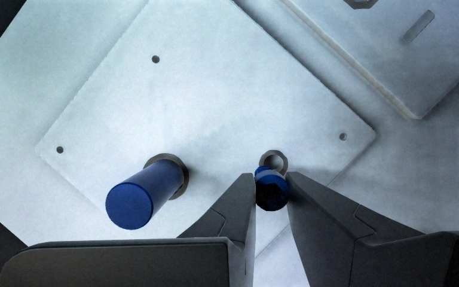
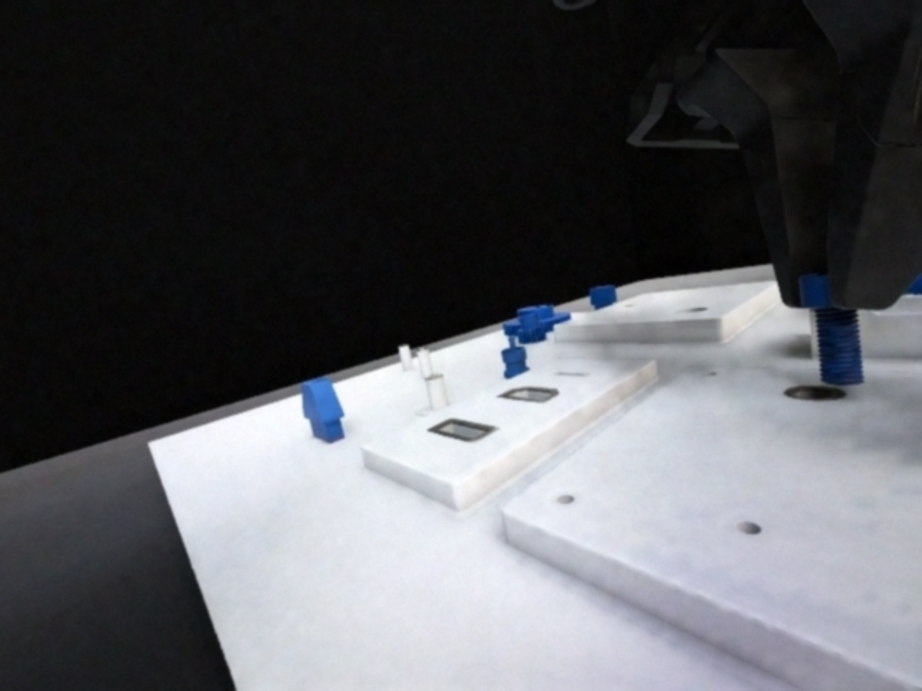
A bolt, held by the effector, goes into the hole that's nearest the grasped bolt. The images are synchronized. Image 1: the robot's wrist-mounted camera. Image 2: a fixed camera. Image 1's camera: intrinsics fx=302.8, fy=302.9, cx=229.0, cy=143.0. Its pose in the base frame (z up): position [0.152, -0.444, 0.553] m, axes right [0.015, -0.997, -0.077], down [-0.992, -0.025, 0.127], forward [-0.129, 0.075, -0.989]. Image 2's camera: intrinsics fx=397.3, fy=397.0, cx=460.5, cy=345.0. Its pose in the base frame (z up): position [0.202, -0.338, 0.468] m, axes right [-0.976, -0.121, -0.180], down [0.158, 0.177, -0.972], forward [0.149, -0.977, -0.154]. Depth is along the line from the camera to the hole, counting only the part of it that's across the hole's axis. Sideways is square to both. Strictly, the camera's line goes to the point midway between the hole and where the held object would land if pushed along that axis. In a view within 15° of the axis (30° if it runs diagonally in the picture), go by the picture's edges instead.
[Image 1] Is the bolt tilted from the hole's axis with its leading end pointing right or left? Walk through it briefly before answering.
Leading end at (263, 174)
20 mm back along its center line: (268, 186)
If it were straight, that would be at (265, 187)
The difference has a component of 3.1 px right
At about 2.77 px/mm, that's 3.1 / 2.77 = 1.1 mm
Its rear end leans asin(1.1 / 20) = 3° that way, so its leading end points left
So: Left

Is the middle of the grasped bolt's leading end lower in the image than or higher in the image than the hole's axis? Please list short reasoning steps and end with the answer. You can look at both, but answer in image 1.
Leading end at (263, 174), hole at (273, 164)
Gap along the axis ≈ 3.9 mm
Pushed straight in, it lands at (263, 172)
Its miss has a component of 8.3 px down in the image
Scale that way ≈ 2.23 px/mm
Offset = 8.3 / 2.23 = 3.7 mm
So: Lower

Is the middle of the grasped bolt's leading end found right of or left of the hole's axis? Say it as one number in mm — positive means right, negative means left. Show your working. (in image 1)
Leading end at (263, 174), hole at (273, 164)
Gap along the axis ≈ 3.9 mm
Pushed straight in, it lands at (263, 172)
Its miss has a component of 9.9 px left
Scale that way ≈ 2.28 px/mm
Offset = 9.9 / 2.28 = 4.3 mm
So: -4.3

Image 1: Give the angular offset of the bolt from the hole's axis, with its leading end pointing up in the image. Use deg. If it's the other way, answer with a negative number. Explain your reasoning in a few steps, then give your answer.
Leading end at (263, 174)
20 mm back along its center line: (268, 186)
If it were straight, that would be at (265, 187)
The difference has a component of 0.4 px up in the image
At about 2.68 px/mm, that's 0.4 / 2.68 = 0.1 mm
Its rear end leans asin(0.1 / 20) = 0° that way
So: 0
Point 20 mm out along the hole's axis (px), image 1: (277, 174)
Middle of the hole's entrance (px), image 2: (814, 392)
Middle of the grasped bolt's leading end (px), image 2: (841, 381)
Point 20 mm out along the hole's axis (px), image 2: (810, 320)
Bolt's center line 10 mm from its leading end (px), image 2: (838, 343)
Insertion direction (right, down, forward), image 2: [0.18, 0.97, 0.15]
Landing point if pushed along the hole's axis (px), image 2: (842, 395)

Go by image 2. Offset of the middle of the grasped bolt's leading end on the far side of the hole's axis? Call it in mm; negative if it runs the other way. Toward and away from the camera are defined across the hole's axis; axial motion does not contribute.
-1.4

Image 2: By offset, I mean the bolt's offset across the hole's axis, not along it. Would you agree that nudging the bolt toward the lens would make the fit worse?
Yes

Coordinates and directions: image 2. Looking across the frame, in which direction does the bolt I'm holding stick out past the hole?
To the right.
